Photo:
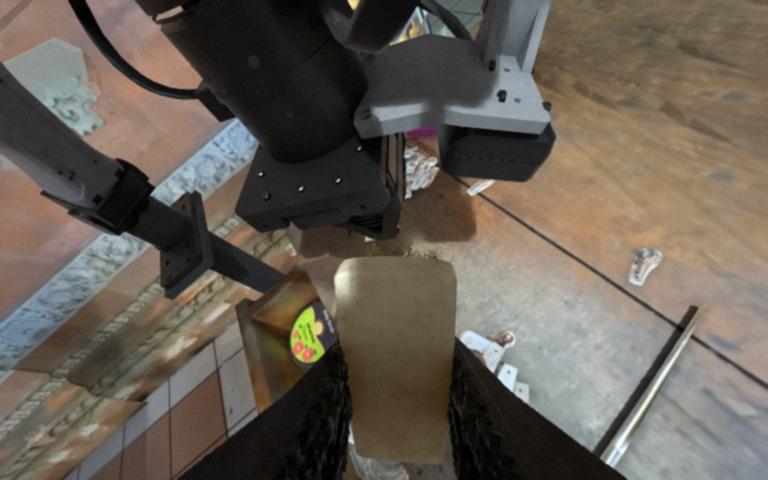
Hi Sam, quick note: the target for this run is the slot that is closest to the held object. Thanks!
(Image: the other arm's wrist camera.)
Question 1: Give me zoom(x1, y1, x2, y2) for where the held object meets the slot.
zoom(300, 180, 400, 280)
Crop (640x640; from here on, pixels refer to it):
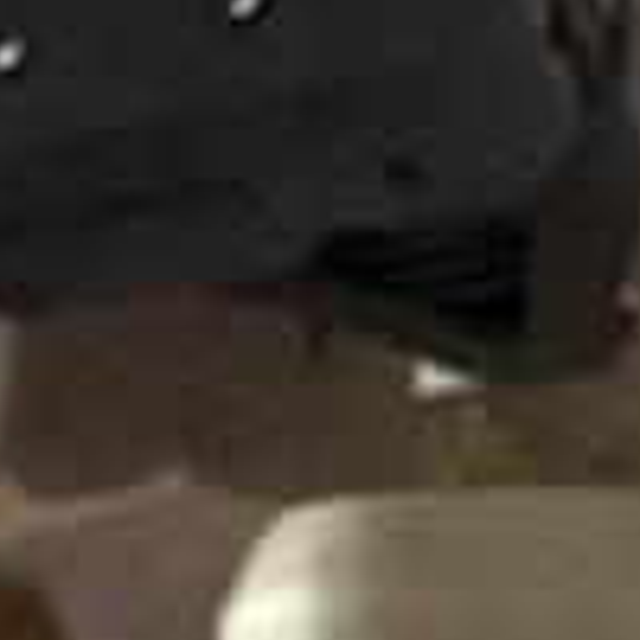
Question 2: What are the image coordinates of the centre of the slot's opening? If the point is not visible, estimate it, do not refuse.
(315, 321)
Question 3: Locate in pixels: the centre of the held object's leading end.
(418, 364)
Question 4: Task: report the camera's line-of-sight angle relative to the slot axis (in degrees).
63°
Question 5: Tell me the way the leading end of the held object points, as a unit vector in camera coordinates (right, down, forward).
[-0.90, 0.23, 0.36]
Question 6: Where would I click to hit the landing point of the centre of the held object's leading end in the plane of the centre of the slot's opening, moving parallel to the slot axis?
(328, 388)
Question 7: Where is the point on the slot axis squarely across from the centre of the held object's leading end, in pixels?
(404, 295)
